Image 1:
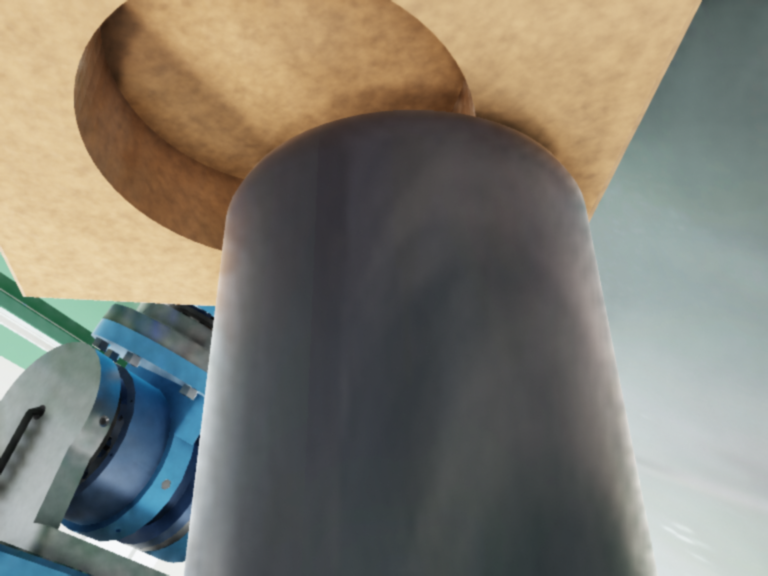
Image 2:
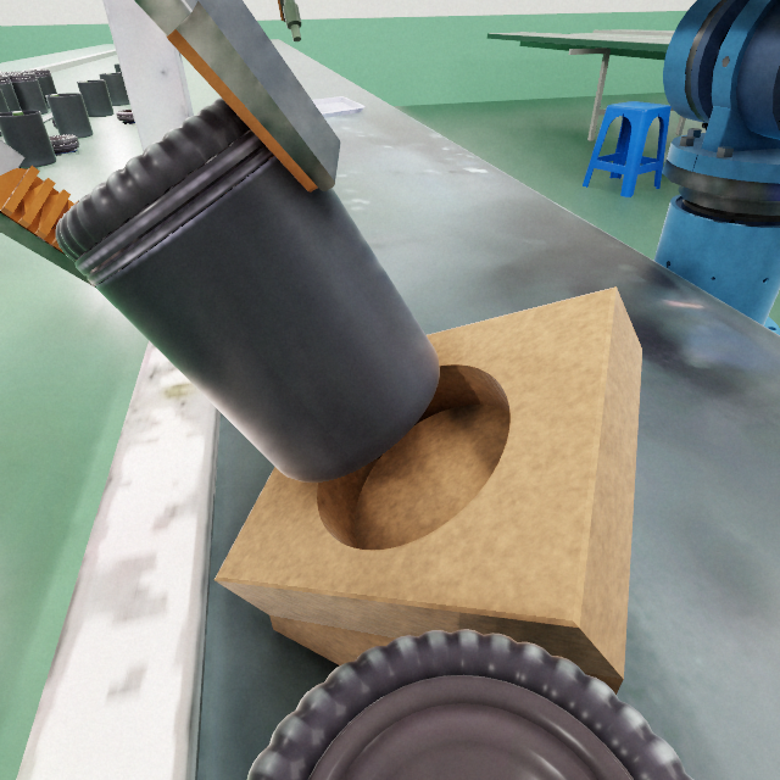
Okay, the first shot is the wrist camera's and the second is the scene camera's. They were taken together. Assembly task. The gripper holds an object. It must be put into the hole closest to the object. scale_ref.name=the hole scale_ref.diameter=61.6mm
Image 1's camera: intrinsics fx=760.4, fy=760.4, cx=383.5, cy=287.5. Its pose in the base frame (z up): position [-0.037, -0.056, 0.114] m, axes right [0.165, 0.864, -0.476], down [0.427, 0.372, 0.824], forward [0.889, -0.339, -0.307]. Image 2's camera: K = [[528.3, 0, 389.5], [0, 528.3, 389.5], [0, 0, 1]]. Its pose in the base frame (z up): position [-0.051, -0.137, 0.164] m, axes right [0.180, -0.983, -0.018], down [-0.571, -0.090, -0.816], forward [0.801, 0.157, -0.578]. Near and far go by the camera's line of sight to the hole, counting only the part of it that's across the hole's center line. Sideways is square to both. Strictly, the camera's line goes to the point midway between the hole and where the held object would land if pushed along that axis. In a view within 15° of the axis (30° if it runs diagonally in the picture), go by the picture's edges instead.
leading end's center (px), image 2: (360, 411)
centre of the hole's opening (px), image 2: (406, 447)
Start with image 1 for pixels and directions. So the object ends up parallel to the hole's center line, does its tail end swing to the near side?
yes
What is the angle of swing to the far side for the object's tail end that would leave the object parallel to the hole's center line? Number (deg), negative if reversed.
-5.0
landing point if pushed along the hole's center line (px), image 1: (404, 209)
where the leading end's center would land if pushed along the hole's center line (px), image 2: (365, 417)
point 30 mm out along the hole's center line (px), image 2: (342, 375)
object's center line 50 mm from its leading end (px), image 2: (258, 283)
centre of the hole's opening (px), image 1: (280, 143)
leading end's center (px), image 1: (404, 221)
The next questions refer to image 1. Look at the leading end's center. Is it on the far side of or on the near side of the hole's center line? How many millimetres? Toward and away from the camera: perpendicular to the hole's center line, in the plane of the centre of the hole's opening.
far side, 14.8 mm
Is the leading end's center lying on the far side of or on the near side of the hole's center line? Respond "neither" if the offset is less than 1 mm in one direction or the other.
far side
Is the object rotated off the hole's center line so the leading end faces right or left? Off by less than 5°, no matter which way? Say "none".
none
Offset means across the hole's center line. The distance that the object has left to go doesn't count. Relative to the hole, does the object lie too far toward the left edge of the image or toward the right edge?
It lies too far toward the right edge.
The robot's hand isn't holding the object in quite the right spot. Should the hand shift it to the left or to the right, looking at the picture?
It should shift it to the left.
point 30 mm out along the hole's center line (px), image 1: (264, 301)
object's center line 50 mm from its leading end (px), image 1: (415, 514)
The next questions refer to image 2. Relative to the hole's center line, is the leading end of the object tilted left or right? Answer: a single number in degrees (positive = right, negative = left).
-3.2
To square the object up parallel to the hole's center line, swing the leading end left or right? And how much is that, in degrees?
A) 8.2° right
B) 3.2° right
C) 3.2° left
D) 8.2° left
B
